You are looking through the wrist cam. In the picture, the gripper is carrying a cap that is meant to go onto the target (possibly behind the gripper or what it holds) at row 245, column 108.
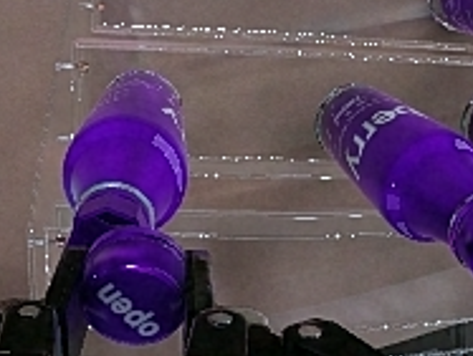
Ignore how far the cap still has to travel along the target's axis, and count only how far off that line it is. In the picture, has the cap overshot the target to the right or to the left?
It has overshot to the right.
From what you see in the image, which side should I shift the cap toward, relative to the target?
The left
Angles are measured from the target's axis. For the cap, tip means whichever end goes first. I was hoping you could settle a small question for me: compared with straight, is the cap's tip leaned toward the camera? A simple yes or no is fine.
Yes
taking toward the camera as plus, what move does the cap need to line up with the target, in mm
+2.2 mm
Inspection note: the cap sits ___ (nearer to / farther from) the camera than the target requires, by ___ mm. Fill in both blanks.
Farther from, 2.2 mm
